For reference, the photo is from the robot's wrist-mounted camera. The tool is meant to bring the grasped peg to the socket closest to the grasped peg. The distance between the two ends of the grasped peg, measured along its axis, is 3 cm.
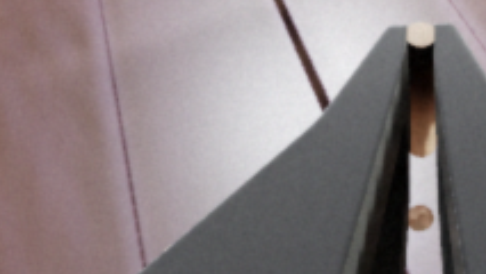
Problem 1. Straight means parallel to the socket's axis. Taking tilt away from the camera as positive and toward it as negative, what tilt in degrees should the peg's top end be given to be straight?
+4°
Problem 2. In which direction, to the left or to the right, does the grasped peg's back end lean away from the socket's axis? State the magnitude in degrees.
1 degree left
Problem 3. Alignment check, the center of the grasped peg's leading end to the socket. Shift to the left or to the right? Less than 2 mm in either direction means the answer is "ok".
ok
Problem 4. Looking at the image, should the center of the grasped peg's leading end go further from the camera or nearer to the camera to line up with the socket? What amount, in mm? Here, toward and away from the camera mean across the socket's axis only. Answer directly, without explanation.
0.6 mm nearer
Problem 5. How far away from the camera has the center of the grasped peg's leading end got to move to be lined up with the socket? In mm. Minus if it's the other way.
-0.6
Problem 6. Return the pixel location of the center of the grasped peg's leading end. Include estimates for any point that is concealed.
[421, 145]
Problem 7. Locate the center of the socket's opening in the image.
[419, 217]
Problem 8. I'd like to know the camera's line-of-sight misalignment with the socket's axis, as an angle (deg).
31
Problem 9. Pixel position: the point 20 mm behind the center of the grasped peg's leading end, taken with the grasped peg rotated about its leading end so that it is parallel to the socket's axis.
[423, 68]
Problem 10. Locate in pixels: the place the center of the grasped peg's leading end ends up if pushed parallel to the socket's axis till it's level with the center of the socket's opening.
[418, 215]
